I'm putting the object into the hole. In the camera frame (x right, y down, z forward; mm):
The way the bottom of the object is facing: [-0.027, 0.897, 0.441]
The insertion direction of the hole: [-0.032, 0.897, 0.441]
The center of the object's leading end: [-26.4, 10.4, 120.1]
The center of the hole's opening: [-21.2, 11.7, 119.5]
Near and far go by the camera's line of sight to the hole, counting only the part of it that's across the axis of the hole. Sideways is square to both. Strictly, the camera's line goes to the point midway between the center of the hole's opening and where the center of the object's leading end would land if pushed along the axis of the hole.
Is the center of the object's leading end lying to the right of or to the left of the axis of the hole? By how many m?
Left, 0.005 m
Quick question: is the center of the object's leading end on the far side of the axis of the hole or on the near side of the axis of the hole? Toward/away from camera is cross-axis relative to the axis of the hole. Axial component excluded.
Far side
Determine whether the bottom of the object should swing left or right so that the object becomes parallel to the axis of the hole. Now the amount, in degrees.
0°
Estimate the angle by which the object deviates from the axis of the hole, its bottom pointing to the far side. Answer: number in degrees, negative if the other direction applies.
0
